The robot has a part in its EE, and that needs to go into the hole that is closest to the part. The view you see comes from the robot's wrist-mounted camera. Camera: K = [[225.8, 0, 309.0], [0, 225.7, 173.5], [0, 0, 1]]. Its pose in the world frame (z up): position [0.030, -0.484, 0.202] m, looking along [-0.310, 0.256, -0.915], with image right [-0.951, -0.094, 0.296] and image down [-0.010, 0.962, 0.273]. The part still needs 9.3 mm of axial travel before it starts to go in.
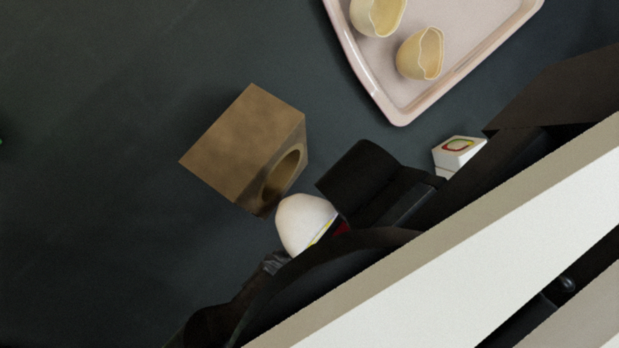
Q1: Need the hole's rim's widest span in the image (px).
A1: 62 px
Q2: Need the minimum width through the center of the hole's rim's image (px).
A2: 18 px
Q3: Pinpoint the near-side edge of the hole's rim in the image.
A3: (274, 168)
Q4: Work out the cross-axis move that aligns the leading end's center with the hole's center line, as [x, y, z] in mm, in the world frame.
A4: [-7.8, -10.7, -2.6]
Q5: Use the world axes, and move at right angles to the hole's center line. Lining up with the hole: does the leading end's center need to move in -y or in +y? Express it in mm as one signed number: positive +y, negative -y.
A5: -11
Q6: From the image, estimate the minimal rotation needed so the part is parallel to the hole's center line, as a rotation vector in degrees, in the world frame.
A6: [0, -7, 4]
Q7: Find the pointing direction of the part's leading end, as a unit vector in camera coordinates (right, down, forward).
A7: [-0.74, -0.61, 0.28]
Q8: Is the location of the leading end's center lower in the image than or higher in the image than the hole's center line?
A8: Lower
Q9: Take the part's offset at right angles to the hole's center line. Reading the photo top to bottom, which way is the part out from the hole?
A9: Toward the bottom
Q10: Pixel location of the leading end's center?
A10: (281, 201)
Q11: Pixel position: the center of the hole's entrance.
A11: (282, 176)
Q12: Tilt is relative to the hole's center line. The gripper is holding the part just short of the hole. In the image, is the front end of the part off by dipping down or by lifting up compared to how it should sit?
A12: up
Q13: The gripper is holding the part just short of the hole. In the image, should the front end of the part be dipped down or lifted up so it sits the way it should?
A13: down
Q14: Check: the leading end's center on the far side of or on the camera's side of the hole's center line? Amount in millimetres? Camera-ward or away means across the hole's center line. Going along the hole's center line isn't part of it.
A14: Unclear from this view: probably between 4 mm to the camera's side and 5 mm to the far side. A closer look or another angle would help.
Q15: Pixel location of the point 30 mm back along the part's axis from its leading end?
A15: (317, 233)
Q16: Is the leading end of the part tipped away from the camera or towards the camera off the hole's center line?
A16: Away
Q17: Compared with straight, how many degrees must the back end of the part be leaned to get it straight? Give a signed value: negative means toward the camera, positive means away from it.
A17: +5°
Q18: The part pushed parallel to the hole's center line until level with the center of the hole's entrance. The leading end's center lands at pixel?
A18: (269, 193)
